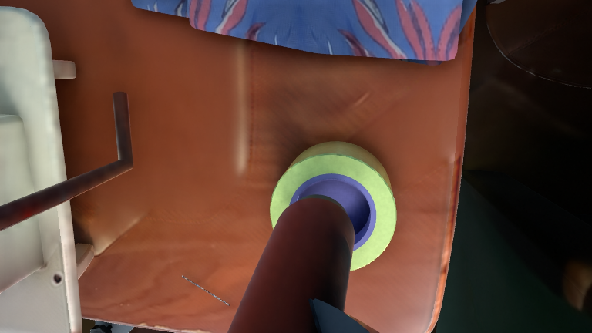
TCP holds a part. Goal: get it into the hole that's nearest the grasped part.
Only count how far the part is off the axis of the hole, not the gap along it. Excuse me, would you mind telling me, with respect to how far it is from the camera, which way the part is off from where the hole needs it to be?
Too far from the camera
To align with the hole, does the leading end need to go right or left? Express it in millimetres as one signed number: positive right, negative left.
5
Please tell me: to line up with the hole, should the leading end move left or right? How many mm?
right, 5 mm
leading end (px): (317, 225)
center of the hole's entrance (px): (331, 215)
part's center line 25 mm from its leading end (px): (310, 247)
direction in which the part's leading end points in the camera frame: [0.17, -0.21, 0.96]
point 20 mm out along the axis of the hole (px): (328, 231)
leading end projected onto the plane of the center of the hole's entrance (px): (320, 216)
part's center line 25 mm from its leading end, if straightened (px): (310, 248)
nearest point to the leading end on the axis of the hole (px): (329, 224)
